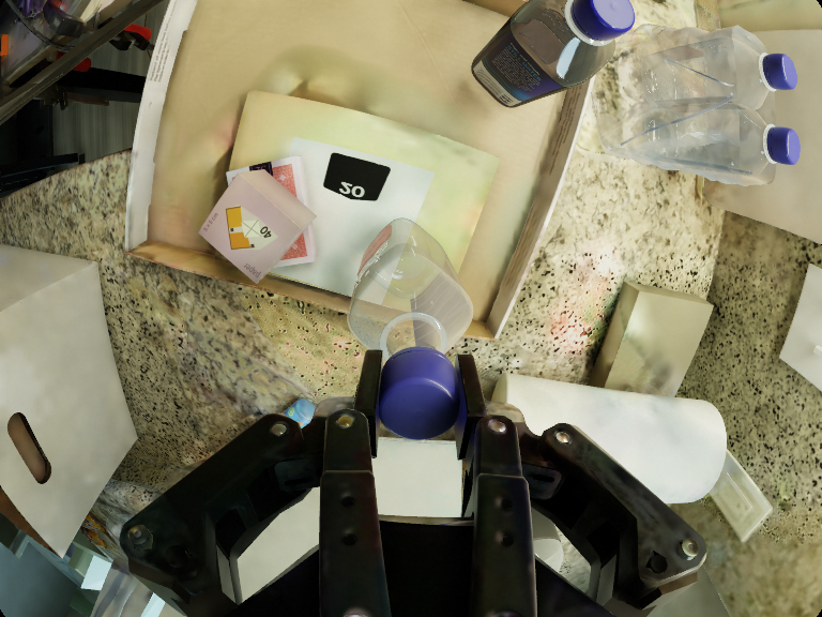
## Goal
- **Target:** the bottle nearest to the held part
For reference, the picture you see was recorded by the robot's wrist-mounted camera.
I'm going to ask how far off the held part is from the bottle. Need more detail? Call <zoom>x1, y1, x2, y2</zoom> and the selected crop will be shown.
<zoom>350, 280, 500, 430</zoom>
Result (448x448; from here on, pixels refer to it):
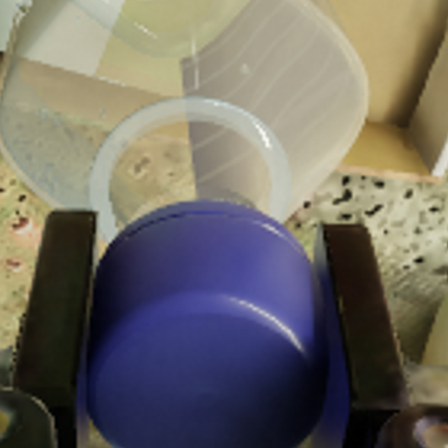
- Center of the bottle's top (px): [197, 252]
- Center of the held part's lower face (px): [204, 291]
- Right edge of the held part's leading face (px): [316, 281]
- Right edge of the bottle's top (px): [275, 243]
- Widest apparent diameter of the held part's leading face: 222 px
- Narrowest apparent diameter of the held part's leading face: 180 px
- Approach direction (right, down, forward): [-0.05, -0.41, 0.91]
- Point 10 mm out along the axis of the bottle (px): [201, 291]
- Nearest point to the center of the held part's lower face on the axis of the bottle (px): [205, 323]
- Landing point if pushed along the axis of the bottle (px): [196, 222]
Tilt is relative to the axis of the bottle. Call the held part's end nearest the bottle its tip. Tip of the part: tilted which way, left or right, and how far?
4° to the right
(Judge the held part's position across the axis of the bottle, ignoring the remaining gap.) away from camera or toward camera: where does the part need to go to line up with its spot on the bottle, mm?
away from camera, 5.3 mm
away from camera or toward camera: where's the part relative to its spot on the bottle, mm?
toward camera, 5.3 mm
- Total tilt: 4 degrees
